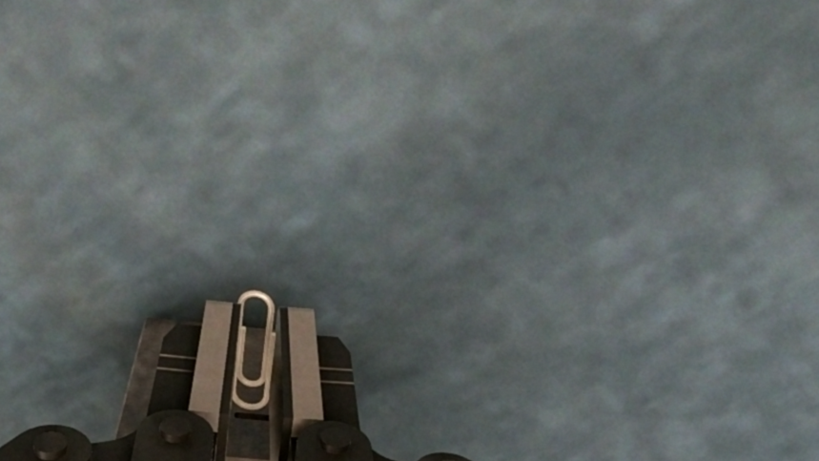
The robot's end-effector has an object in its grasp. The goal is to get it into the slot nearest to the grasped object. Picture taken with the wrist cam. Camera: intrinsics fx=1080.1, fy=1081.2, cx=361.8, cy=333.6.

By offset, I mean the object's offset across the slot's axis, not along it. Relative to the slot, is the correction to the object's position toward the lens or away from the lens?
Away from the lens
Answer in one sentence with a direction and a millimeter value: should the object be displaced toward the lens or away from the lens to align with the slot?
It should be displaced 4.4 mm away from the lens.
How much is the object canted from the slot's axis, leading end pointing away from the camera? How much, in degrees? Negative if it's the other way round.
1
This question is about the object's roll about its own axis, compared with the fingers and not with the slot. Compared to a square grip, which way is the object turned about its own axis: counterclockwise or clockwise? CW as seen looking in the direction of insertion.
Clockwise
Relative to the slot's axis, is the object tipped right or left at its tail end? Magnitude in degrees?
0°
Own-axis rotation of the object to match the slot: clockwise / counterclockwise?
Counterclockwise
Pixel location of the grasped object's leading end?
(248, 408)
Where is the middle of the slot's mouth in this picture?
(255, 416)
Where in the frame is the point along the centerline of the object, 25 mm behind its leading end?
(258, 307)
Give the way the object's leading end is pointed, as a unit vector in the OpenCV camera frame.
[-0.14, 0.82, 0.55]
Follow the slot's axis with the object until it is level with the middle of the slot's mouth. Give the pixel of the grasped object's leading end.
(246, 428)
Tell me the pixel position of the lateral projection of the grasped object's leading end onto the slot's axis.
(257, 396)
